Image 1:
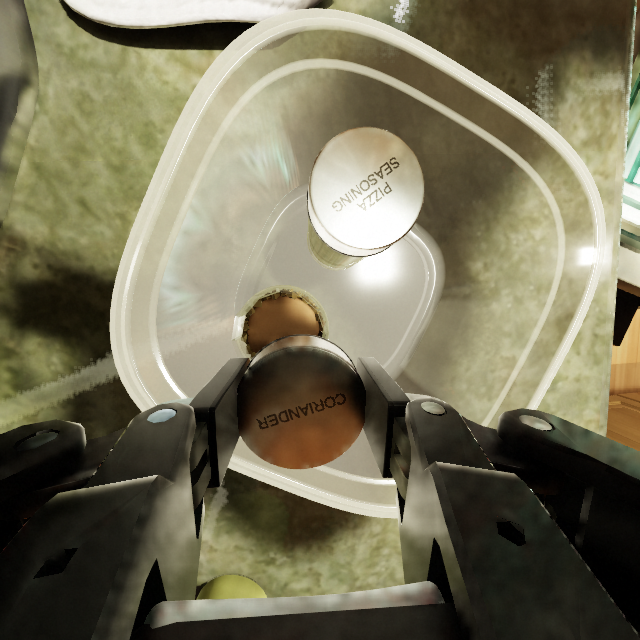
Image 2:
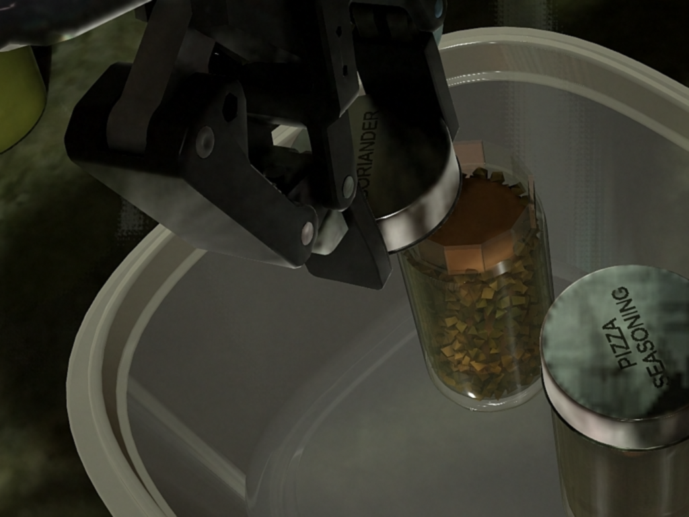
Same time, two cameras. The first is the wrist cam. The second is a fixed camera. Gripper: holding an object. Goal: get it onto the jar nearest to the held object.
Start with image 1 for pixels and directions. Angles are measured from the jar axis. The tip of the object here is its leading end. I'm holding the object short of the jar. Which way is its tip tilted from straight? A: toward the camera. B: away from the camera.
A
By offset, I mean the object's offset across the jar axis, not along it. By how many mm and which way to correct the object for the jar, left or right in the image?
12 mm left
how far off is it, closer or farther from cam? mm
farther, 18 mm
